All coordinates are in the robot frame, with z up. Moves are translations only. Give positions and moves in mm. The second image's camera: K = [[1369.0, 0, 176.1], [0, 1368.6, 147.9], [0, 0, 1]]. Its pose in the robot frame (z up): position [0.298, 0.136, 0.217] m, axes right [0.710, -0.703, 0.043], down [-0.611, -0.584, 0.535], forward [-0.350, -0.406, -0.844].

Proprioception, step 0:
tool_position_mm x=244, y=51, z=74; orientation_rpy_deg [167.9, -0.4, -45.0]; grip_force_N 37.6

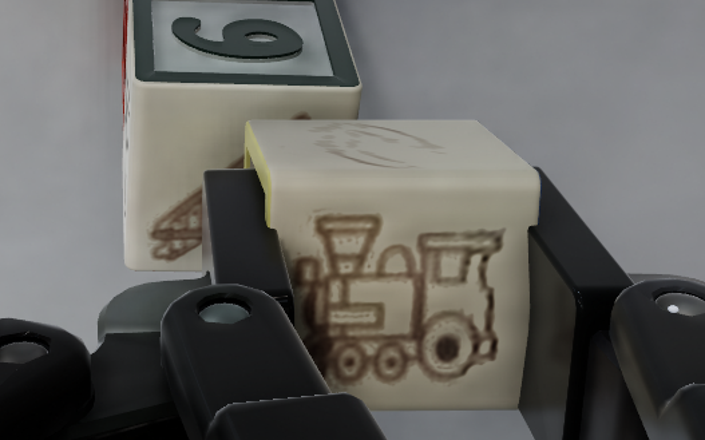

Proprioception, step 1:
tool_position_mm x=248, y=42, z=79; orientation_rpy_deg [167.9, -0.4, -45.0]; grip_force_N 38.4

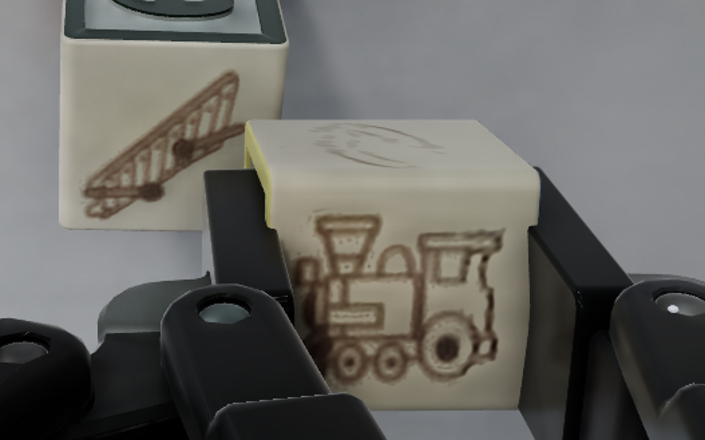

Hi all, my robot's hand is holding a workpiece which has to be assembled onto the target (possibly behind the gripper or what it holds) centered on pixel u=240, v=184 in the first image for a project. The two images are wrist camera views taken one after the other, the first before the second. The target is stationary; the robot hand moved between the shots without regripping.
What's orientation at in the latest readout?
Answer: [167.9, -0.4, -45.0]
